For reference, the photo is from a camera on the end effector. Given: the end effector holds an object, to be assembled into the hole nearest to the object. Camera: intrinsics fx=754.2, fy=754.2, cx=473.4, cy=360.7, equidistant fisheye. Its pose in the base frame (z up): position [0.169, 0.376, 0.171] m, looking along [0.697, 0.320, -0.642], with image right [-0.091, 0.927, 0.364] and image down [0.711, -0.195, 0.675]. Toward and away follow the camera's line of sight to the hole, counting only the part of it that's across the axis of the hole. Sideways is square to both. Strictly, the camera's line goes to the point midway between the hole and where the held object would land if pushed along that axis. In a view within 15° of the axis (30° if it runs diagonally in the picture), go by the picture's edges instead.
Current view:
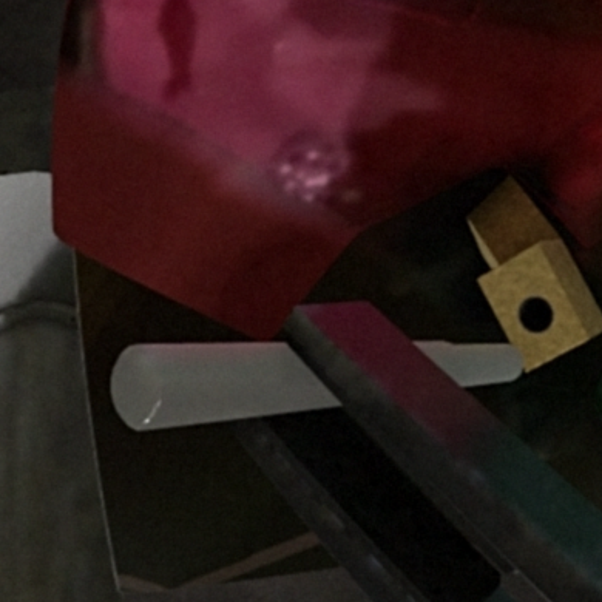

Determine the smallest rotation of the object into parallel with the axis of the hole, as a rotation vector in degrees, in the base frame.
[-4, 7, 5]

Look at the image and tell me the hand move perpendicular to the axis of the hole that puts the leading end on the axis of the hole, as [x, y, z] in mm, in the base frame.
[-7.5, 0.0, -6.2]

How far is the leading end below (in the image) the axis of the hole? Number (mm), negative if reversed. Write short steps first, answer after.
Leading end at (508, 362), hole at (535, 314)
Gap along the axis ≈ 25.9 mm
Pushed straight in, it lands at (540, 346)
Its miss has a component of 31.0 px down in the image
Scale that way ≈ 3.31 px/mm
Offset = 31.0 / 3.31 = 9.4 mm
=> 9.4

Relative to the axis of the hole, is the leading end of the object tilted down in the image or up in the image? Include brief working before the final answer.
Leading end at (508, 362)
50 mm back along its center line: (413, 369)
If it were straight, that would be at (418, 406)
The difference has a component of 36.8 px up in the image
At about 4.7 px/mm, that's 36.8 / 4.7 = 7.8 mm
Its rear end leans asin(7.8 / 50) = 9° that way, so its leading end points down in the image
=> down

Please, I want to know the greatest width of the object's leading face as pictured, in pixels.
37 px

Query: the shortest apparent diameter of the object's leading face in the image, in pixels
33 px

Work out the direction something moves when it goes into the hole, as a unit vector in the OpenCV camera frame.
[0.42, -0.19, 0.89]

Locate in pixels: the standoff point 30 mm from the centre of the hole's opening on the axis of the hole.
(496, 329)
